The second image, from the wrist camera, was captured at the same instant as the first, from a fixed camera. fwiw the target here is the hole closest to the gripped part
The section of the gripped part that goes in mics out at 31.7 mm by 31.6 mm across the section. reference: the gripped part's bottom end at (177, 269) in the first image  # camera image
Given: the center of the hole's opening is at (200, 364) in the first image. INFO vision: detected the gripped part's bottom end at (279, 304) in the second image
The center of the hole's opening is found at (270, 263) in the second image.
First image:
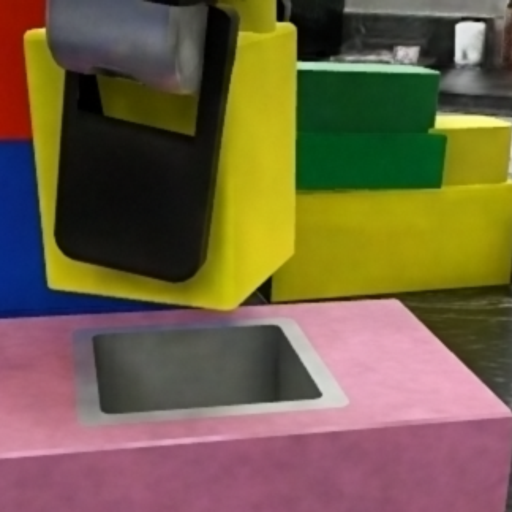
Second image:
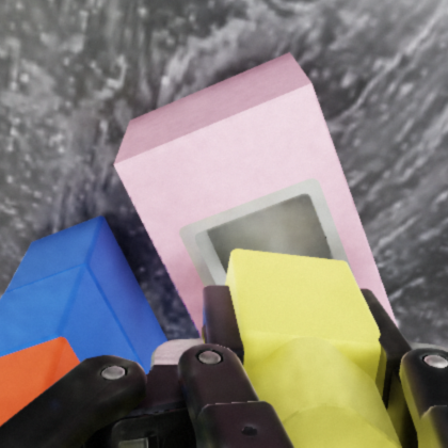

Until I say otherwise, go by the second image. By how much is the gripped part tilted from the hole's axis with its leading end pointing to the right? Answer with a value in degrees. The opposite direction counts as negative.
-1
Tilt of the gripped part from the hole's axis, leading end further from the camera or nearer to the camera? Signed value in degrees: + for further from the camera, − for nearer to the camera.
-1
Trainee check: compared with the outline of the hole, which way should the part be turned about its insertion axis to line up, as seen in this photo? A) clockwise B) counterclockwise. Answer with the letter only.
B
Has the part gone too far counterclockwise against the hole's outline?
No
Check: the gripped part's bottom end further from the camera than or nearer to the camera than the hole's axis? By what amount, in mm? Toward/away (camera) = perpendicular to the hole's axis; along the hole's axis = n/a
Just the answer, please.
3.5 mm further
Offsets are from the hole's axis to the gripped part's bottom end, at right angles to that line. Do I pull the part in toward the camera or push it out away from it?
Pull it in toward the camera, 3.5 mm.
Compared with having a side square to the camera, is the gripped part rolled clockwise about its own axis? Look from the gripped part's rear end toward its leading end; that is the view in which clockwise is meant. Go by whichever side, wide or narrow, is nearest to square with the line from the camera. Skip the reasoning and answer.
Yes
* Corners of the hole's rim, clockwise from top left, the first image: (91, 334), (278, 324), (325, 398), (101, 415)
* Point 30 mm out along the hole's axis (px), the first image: (197, 191)
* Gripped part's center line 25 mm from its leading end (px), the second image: (293, 361)
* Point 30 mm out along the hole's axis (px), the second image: (282, 320)
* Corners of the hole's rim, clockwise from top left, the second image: (192, 234), (308, 191), (346, 291), (236, 328)
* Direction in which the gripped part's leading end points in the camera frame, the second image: [0.02, -0.43, 0.90]
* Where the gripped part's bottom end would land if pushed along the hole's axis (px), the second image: (272, 273)
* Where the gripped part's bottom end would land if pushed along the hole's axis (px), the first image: (180, 364)
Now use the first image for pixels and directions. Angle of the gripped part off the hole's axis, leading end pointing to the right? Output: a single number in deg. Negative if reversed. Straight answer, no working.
+1
